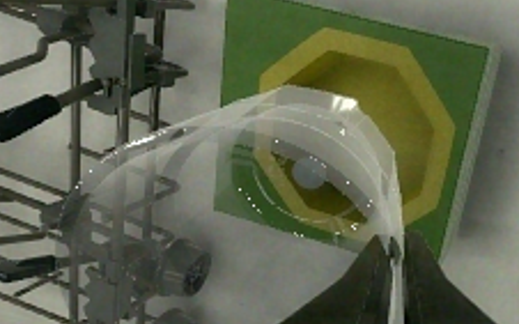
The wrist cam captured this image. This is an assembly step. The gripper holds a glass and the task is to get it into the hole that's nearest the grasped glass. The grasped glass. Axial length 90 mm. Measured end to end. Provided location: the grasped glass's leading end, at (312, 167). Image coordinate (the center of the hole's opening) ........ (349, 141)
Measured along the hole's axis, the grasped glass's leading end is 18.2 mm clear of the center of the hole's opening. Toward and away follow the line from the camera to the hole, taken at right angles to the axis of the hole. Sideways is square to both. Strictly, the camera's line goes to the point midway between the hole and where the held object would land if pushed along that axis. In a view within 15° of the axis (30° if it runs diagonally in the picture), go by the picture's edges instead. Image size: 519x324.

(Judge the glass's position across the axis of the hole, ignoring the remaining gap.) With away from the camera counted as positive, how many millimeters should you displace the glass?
-10.8 mm

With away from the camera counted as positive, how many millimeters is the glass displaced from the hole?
10.8 mm

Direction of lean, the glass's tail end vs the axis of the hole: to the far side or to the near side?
near side

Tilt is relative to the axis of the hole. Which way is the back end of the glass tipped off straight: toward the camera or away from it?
The back end is tipped toward the camera.

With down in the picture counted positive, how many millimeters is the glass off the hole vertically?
2.4 mm

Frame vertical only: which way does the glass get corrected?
Toward the top

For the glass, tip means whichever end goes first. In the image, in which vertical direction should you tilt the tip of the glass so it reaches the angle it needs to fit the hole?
Down

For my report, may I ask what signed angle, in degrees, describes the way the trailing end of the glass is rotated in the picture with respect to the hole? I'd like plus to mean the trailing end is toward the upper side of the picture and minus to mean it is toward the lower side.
-12°
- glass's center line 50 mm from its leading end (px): (279, 223)
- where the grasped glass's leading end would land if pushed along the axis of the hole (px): (331, 157)
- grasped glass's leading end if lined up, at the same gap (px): (331, 150)
